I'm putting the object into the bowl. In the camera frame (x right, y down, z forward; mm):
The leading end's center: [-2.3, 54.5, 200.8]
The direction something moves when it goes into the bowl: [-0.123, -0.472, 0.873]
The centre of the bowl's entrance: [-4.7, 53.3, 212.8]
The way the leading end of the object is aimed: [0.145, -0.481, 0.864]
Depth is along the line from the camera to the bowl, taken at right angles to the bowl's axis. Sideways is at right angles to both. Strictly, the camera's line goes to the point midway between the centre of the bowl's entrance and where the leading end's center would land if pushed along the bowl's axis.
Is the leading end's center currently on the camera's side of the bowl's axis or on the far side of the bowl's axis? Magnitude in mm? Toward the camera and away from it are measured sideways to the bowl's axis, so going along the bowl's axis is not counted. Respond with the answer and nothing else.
Camera's side, 4.5 mm
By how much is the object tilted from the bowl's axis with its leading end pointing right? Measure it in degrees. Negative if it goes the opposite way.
15
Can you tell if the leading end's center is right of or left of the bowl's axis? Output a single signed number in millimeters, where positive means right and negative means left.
1.5
